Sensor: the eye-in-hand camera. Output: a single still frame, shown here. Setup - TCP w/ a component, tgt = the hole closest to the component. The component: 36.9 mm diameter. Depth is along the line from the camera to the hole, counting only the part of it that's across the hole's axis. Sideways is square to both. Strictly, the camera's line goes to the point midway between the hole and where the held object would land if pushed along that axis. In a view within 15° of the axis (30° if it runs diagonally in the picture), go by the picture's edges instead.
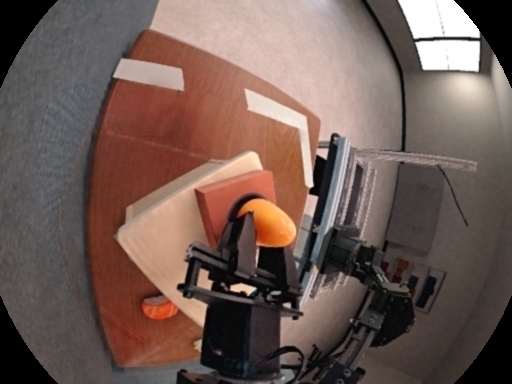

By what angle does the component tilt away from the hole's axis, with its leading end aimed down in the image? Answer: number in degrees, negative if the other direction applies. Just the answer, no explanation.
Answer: 0

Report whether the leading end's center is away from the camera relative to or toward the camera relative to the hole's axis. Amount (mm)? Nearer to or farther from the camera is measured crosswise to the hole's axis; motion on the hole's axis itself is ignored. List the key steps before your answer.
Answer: Leading end at (256, 220), hole at (250, 219)
Gap along the axis ≈ 6.2 mm
Pushed straight in, it lands at (251, 218)
Its miss has a component of 0.8 px away from the camera
Scale that way ≈ 0.91 px/mm
Offset = 0.8 / 0.91 = 0.9 mm
Answer: Away, 0.9 mm

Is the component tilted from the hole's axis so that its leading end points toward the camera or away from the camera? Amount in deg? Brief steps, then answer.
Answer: If it were straight, the component would be seen about 41° from end-on
It's seen about 32° from end-on
Its tail end leans 41 - 32 = 9° toward the camera, so its leading end points away from the camera
Answer: Away, 9°
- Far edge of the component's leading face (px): (271, 227)
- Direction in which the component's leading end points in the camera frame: [-0.49, -0.09, 0.87]
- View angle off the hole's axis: 39°
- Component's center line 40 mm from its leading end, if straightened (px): (291, 236)
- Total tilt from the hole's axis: 9°
